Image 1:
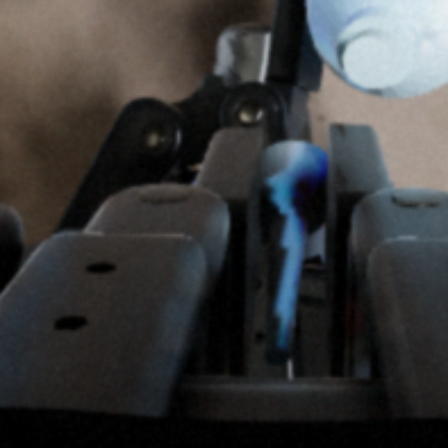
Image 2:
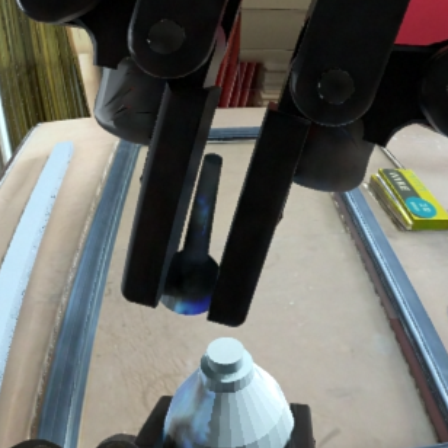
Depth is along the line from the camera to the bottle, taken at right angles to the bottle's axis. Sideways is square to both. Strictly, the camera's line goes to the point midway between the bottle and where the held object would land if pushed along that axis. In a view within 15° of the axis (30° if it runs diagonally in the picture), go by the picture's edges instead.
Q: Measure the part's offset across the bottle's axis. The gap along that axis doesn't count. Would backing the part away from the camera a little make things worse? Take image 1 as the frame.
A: Yes
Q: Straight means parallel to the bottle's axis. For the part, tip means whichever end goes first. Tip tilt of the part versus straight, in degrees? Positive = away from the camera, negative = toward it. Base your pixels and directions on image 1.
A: -3°
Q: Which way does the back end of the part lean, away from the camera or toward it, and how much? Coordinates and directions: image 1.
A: Away from the camera, 3 degrees.
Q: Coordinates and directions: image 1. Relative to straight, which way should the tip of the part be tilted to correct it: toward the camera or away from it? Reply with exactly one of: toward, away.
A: away
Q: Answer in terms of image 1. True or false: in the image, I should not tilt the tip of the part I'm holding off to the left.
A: True
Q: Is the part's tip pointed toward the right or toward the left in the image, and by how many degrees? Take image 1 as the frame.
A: Toward the left, 14°
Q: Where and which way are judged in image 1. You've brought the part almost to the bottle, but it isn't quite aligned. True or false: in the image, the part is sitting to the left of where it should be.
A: True
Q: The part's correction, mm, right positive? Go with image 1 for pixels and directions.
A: 2 mm
